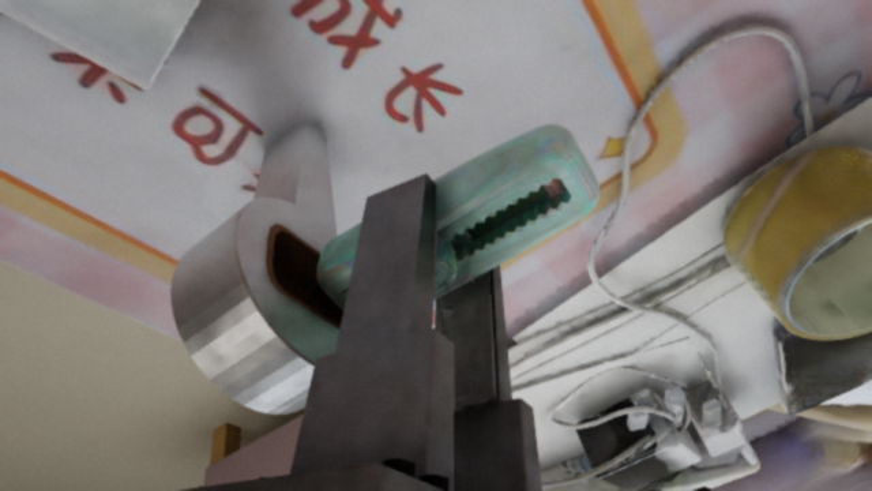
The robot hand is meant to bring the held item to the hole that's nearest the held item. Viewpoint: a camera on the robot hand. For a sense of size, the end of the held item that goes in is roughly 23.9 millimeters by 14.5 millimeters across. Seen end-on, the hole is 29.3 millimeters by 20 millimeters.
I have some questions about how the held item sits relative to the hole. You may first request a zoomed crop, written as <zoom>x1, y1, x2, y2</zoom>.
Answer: <zoom>130, 10, 570, 450</zoom>
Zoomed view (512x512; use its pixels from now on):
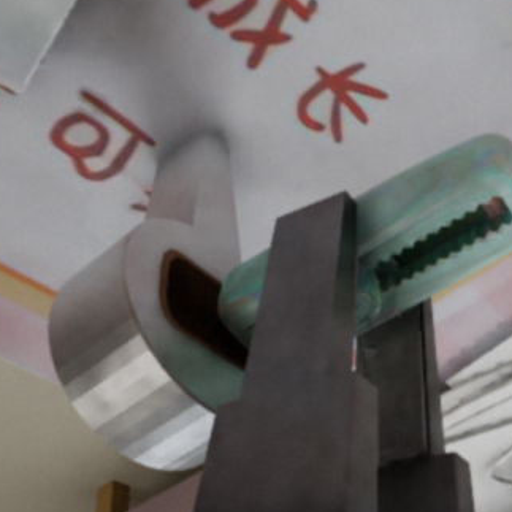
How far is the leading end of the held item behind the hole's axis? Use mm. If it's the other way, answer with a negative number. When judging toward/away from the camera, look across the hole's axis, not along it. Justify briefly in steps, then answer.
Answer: Leading end at [241, 329], hole at [219, 316]
Gap along the axis ≈ 0.9 mm
Pushed straight in, it lands at [238, 331]
Its miss has a component of 7.2 px away from the viewer
Scale that way ≈ 2.32 px/mm
Offset = 7.2 / 2.32 = 3.1 mm
Final answer: 3.1
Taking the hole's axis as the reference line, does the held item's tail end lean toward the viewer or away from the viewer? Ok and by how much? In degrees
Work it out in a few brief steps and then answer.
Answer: If it were straight, the held item would be seen about 61° from end-on
It's seen about 60° from end-on
Its tail end leans 61 - 60 = 1° toward the viewer, so its leading end points away from the viewer
Final answer: toward, 1°
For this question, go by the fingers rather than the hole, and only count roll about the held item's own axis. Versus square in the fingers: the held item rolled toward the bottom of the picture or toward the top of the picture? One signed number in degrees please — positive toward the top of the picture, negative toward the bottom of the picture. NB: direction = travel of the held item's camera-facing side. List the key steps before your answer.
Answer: Across its leading end, its midline runs from [214, 304] to [266, 353]
Square in the fingers, that would run from [213, 310] to [266, 347]
So it's rolled about 12° toward the top of the picture
Final answer: 12
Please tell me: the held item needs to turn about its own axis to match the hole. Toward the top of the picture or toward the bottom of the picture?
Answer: down
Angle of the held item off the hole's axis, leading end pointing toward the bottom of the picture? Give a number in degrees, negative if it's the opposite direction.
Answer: -4
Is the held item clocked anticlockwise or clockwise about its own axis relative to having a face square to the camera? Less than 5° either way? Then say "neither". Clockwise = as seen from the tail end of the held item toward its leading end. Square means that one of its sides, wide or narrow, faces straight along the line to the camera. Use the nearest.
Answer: anticlockwise
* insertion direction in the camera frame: [-0.80, 0.52, 0.30]
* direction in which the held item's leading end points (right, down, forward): [-0.84, 0.45, 0.32]
